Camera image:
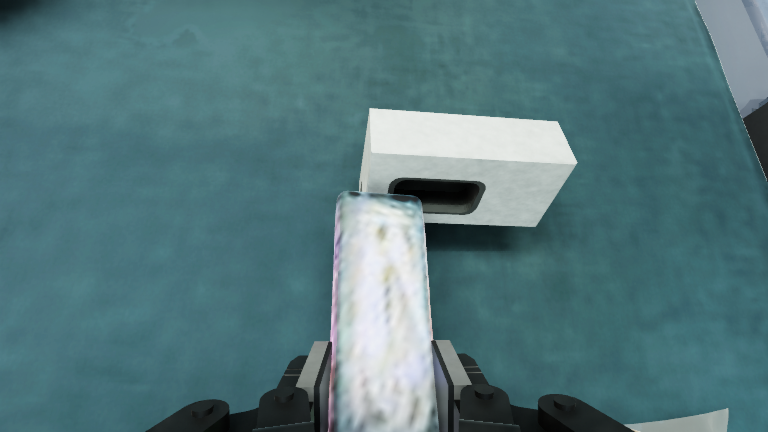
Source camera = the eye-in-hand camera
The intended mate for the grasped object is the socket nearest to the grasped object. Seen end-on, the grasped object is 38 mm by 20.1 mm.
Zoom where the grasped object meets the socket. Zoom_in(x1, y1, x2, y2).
zoom_in(180, 32, 580, 432)
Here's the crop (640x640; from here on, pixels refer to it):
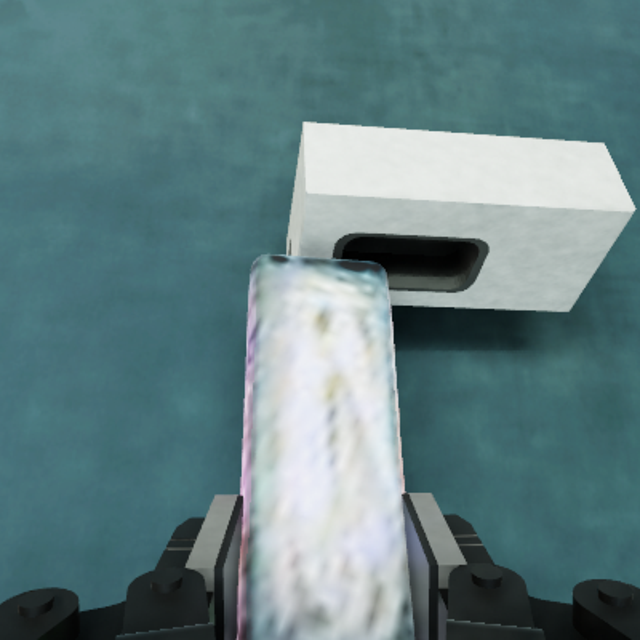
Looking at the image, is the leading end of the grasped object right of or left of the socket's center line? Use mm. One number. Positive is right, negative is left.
-26.3
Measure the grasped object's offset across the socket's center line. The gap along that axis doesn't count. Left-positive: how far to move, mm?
-26.3 mm
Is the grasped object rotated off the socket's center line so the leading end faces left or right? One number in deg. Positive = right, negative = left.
1
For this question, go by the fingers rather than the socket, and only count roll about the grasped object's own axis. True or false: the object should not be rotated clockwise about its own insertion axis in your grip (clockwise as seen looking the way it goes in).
True
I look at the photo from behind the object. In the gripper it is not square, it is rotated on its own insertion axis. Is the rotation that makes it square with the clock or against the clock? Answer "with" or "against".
against
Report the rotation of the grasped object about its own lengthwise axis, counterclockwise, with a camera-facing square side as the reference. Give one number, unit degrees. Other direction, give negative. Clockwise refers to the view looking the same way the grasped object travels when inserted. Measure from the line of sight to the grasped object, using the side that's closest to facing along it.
-8
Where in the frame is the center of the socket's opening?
(407, 264)
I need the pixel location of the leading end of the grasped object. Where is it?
(316, 272)
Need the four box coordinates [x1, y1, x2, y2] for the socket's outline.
[335, 235, 483, 290]
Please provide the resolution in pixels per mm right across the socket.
3.5
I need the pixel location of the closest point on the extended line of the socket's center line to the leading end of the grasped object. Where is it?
(408, 268)
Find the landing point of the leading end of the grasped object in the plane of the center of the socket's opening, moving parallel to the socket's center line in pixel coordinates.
(316, 268)
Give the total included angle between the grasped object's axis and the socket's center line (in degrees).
3°
